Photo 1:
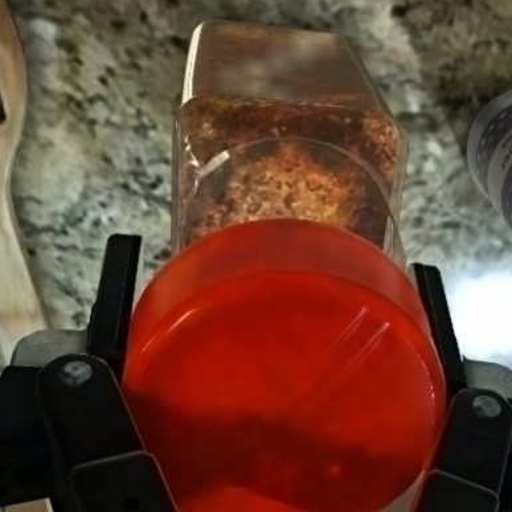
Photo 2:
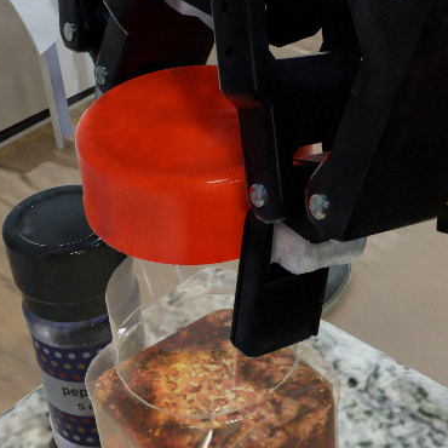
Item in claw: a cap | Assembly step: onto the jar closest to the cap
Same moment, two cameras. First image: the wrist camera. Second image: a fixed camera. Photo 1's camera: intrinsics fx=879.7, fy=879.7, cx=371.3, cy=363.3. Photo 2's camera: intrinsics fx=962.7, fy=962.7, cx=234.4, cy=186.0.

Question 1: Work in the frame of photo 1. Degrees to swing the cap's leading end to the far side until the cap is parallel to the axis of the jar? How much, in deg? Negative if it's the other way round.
1
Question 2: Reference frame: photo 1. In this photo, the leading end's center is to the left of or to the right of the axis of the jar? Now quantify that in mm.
4.1 mm left
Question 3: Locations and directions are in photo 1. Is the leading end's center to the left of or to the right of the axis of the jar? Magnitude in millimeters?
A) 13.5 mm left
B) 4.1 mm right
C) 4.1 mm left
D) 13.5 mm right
C
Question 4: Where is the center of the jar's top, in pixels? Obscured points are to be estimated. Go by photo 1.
[294, 282]
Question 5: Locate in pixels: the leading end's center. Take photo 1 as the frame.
[281, 357]
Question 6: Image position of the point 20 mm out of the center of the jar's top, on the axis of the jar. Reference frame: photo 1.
[299, 325]
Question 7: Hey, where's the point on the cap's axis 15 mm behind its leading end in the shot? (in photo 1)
[285, 401]
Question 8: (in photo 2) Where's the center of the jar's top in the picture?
[200, 284]
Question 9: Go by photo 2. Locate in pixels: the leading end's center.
[201, 194]
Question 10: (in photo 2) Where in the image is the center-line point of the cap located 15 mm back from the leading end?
[196, 142]
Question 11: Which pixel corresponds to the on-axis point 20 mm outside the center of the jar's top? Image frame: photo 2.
[193, 225]
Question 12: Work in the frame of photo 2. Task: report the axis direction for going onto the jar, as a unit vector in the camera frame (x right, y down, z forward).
[0.07, 0.82, 0.57]
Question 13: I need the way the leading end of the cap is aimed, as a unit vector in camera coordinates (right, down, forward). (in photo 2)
[0.06, 0.83, 0.56]
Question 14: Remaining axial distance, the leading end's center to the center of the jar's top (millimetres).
31.7 mm
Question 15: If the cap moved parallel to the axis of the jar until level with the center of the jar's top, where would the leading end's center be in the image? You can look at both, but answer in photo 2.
[212, 291]
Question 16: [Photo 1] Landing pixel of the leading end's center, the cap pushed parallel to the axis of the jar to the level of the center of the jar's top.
[275, 284]
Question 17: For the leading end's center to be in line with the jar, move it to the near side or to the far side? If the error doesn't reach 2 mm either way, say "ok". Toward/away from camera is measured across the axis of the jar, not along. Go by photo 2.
Far side
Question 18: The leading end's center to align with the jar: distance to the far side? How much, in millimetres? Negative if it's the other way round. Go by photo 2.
3.0
